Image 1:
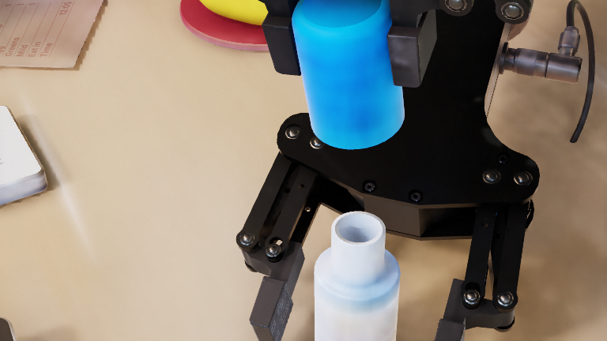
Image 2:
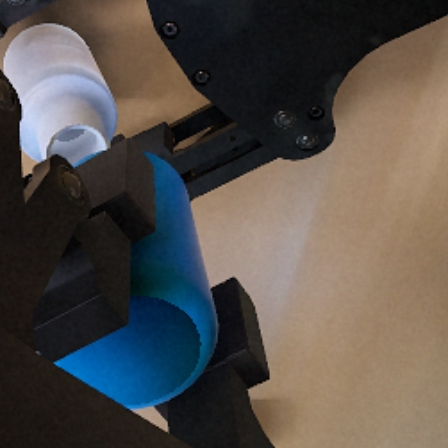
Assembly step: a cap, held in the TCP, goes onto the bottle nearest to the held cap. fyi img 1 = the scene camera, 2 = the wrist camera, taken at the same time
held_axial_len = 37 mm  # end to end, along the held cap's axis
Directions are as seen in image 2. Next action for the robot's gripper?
Swing the cap's rear end 9 degrees right and 3 degrees farther from the camera, pivoting on its leading end. Move the cap 4.5 mm left and 4.5 mm farther from the camera. Then guide it straight on.
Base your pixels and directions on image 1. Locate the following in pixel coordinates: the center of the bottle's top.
(358, 228)
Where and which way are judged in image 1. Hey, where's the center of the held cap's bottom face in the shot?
(357, 117)
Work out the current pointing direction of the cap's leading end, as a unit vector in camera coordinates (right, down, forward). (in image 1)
[0.15, 0.71, 0.69]
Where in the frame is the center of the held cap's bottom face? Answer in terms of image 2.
(120, 209)
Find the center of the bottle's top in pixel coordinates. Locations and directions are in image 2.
(76, 151)
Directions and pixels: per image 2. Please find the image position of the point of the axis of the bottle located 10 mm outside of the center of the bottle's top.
(83, 172)
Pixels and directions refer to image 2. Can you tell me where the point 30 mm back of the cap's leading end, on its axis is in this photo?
(127, 317)
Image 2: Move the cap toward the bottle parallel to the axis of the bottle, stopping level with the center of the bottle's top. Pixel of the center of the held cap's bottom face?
(89, 129)
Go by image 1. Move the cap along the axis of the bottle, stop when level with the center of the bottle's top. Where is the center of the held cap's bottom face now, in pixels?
(354, 214)
